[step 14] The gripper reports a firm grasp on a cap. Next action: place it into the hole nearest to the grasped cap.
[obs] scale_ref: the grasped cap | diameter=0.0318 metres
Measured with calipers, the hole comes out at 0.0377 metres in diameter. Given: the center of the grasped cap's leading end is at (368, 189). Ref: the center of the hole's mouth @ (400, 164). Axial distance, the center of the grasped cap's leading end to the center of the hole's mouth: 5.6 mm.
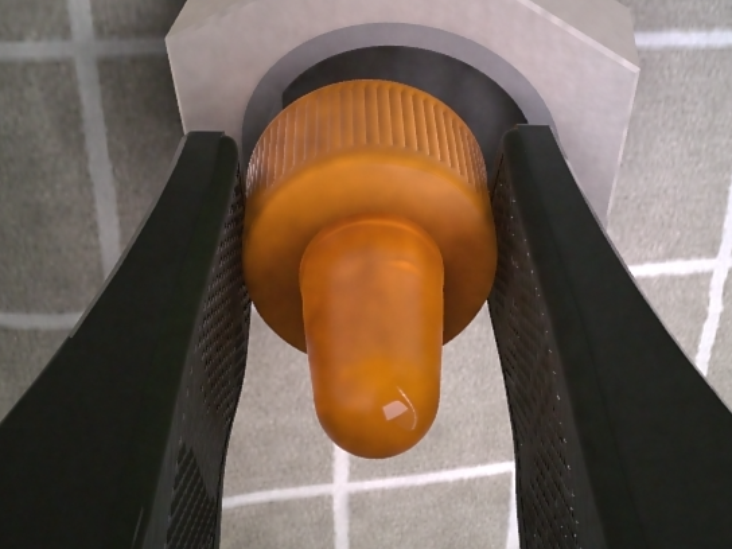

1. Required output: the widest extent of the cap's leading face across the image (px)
238 px
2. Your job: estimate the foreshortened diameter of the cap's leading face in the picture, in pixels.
209 px
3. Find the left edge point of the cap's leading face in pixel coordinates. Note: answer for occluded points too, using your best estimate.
(247, 174)
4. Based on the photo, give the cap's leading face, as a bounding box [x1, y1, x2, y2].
[247, 77, 485, 287]
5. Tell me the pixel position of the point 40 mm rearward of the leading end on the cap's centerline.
(379, 387)
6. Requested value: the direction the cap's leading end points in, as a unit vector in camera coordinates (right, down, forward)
[-0.11, -0.49, 0.87]
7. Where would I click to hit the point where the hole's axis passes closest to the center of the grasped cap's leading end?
(396, 190)
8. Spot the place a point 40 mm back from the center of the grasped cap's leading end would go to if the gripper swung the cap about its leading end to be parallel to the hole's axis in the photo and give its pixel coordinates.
(316, 447)
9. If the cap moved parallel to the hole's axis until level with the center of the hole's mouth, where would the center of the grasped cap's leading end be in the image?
(373, 163)
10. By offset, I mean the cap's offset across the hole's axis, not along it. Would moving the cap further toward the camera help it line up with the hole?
Yes
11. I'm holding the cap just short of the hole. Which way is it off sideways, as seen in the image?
Left.
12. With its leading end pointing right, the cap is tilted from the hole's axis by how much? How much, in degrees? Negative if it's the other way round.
-7
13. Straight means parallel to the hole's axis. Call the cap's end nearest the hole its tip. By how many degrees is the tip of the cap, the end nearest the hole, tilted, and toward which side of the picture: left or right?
7° to the left
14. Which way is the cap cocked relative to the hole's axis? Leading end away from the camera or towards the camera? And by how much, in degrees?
away, 14 deg
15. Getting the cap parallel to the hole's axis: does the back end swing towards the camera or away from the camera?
away
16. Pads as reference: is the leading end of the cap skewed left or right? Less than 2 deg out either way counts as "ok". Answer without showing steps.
ok
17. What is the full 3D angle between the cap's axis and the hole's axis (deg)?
15 deg
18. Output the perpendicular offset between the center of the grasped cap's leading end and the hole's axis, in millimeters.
3.8 mm
